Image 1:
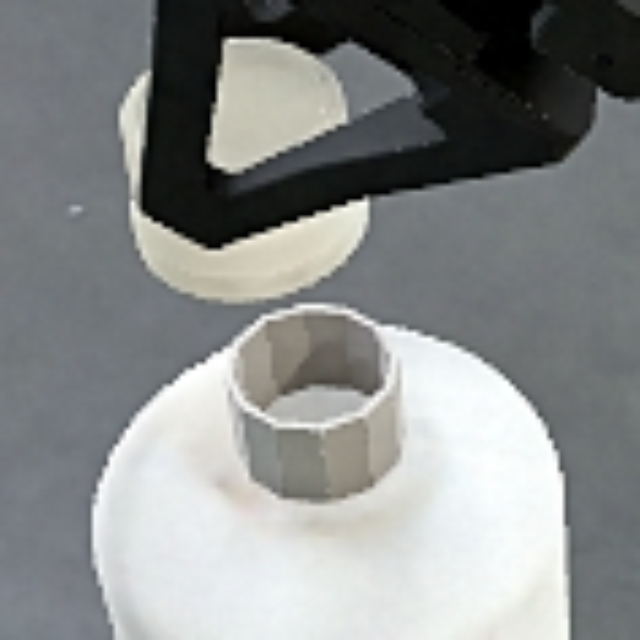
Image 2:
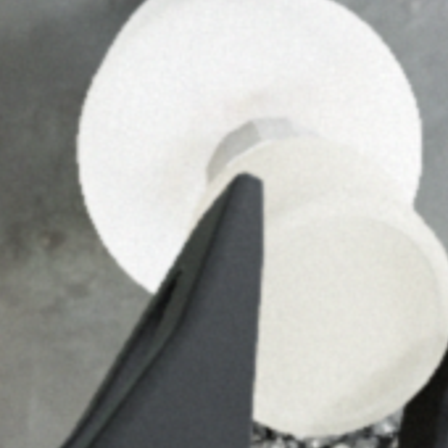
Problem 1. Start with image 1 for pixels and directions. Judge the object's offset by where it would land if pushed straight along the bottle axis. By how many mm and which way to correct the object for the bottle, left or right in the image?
6.8 mm right
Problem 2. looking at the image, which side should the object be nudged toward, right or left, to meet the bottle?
right
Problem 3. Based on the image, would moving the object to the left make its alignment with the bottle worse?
Yes
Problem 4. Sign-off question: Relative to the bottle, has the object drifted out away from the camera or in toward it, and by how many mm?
In toward the camera, 3.7 mm
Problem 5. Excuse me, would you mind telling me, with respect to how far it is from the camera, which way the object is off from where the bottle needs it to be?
Too near the camera
